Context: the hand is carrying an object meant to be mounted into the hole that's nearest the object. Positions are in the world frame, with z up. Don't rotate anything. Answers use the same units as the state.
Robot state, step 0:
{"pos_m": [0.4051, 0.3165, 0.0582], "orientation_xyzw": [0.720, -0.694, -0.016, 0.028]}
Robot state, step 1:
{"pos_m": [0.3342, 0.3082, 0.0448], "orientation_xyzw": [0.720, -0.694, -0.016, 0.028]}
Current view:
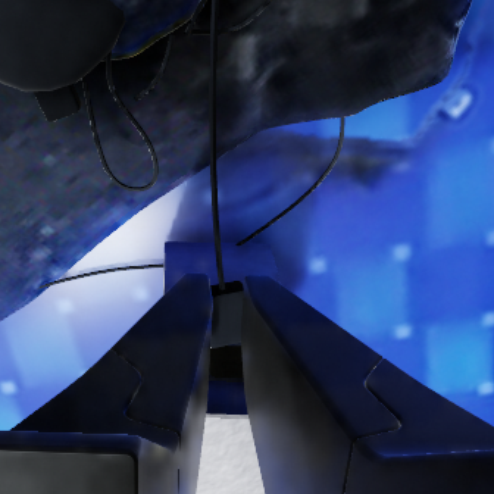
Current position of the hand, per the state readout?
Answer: [0.3342, 0.3082, 0.0448]
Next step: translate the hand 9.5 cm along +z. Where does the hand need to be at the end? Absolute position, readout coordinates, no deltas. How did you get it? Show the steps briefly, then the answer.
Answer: Now at [0.3342, 0.3082, 0.0448]
Move by [0.0000, 0.0000, 0.0950]
x: 0.3342 + 0.0000 = 0.3342
y: 0.3082 + 0.0000 = 0.3082
z: 0.0448 + 0.0950 = 0.1398
Answer: [0.3342, 0.3082, 0.1398]
